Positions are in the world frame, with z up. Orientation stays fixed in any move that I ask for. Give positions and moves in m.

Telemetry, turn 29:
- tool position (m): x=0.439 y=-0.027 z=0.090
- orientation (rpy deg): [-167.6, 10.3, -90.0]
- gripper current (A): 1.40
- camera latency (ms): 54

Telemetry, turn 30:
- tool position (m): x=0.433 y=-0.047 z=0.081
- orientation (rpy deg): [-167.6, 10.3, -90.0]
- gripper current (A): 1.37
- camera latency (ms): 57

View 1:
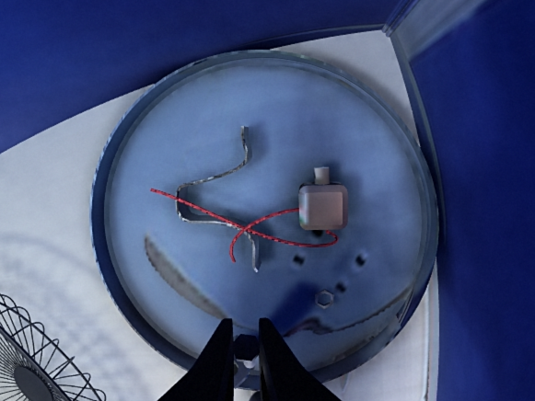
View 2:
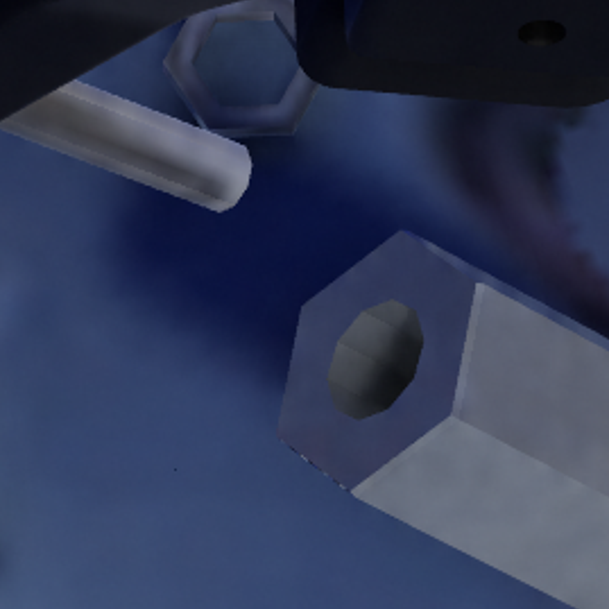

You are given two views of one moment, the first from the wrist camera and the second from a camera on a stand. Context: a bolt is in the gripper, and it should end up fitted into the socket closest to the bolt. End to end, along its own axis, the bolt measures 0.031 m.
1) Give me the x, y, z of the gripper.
x=0.433 y=-0.047 z=0.081
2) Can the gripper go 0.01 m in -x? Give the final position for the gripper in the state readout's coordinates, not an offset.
x=0.423 y=-0.047 z=0.081
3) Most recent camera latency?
57 ms
